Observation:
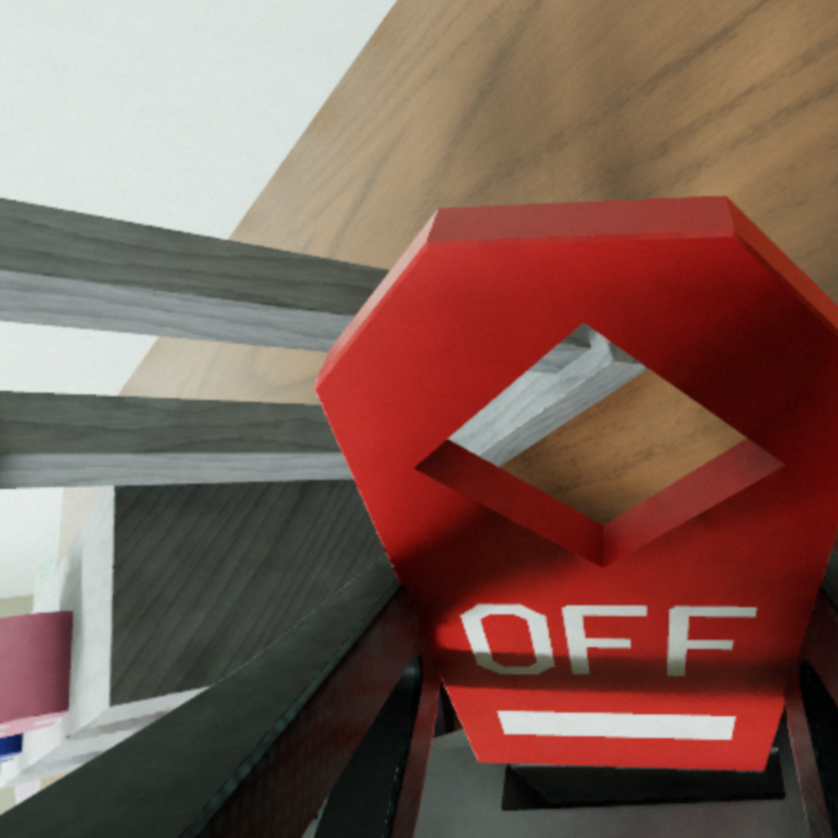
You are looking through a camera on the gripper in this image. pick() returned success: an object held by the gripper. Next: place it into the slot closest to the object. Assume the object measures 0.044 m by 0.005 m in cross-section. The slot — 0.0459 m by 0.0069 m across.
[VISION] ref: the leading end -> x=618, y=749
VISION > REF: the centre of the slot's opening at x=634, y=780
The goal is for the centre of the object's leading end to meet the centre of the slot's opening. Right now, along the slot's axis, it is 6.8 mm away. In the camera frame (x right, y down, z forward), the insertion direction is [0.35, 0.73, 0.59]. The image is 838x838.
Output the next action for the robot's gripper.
Tilt the object's rear end 16 degrees left, pivoting on its leading end. Move the object 2.3 mm down in the image. Then guide it straight in.
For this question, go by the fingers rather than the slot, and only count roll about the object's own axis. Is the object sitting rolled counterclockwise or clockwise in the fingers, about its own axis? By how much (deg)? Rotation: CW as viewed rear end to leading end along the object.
1 degree clockwise
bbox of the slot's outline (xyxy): [500, 747, 785, 811]
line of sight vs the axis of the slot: 24 degrees
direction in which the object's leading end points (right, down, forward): [0.08, 0.76, 0.65]
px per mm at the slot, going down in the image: 7.1
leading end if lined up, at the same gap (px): x=621, y=764
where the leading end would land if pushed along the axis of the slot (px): x=631, y=765
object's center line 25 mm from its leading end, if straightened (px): x=561, y=678
